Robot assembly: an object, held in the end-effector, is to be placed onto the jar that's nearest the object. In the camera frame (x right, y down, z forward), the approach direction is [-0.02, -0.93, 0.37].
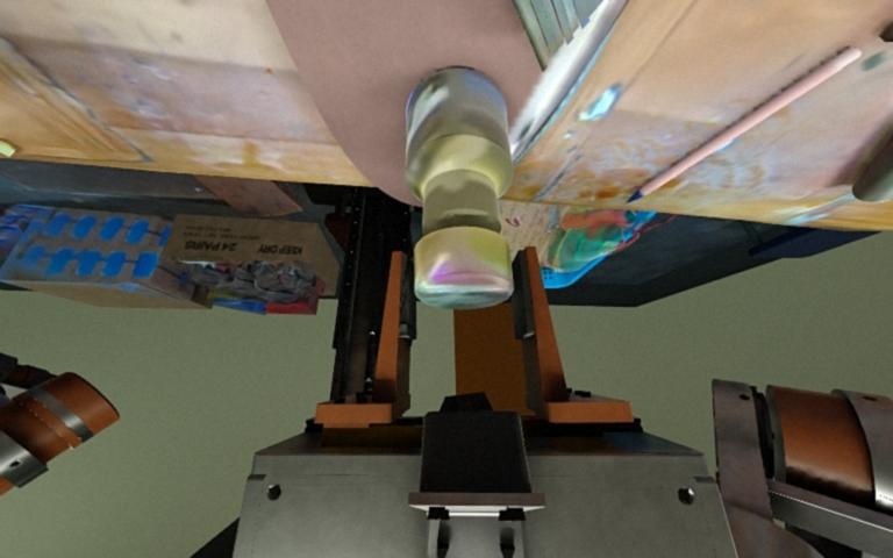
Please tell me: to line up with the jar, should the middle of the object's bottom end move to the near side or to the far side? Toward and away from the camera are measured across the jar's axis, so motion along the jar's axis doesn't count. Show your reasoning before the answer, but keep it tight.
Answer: Leading end at (461, 253), jar at (461, 231)
Gap along the axis ≈ 9.1 mm
Pushed straight on, it lands at (461, 237)
Its miss has a component of 5.6 px to the far side
Scale that way ≈ 1.04 px/mm
Offset = 5.6 / 1.04 = 5.4 mm
Answer: Near side

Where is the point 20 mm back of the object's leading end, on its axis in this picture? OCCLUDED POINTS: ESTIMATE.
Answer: (463, 291)

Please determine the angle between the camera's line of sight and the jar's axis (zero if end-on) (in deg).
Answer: 58°

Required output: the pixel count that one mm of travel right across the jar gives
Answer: 2.0

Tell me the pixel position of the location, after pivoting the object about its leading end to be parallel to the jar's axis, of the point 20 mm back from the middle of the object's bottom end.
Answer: (463, 291)

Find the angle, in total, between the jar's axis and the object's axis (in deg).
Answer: 0°
